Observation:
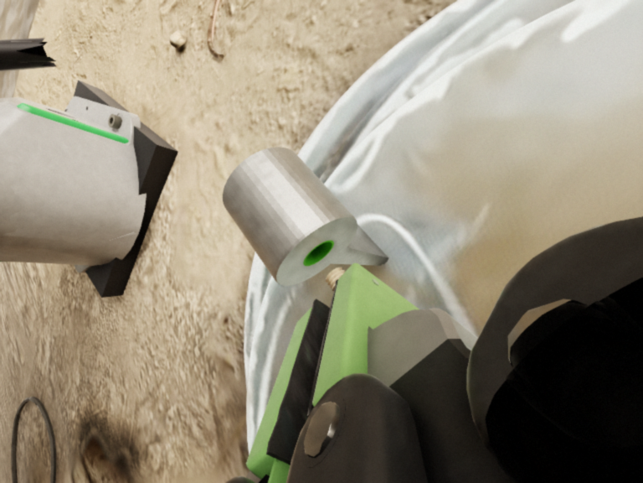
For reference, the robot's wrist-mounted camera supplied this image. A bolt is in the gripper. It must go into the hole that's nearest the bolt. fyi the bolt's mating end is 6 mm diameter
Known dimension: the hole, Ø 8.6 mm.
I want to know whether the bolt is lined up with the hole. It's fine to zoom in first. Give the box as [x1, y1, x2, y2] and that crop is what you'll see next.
[280, 200, 380, 300]
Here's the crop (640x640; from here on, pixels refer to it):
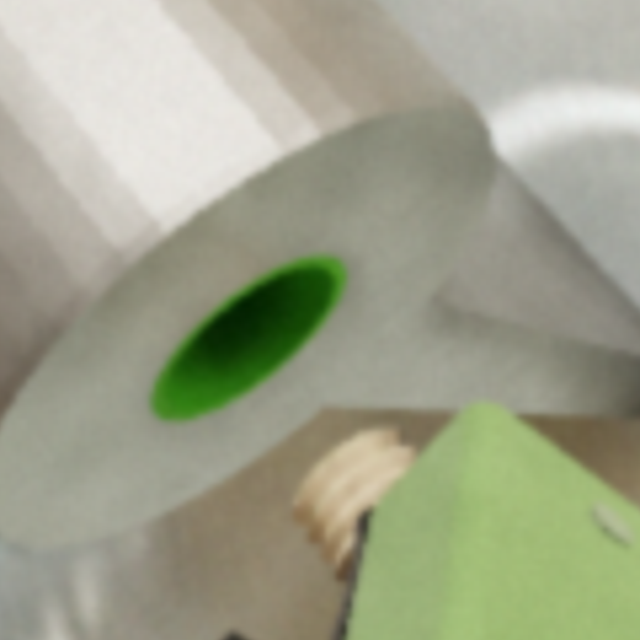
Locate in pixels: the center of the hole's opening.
(250, 340)
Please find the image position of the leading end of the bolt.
(343, 467)
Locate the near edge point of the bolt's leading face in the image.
(328, 448)
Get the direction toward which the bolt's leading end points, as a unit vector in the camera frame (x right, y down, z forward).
[-0.57, -0.70, 0.43]
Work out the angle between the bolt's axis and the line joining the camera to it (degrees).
71
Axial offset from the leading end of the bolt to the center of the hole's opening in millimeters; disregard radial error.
5.4 mm
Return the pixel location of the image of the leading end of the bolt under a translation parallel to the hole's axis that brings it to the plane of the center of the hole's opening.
(267, 372)
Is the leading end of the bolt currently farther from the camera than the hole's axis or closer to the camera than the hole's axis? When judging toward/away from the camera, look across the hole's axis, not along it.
Farther
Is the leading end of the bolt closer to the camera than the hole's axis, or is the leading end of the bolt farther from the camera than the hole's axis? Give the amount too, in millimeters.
4.3 mm farther
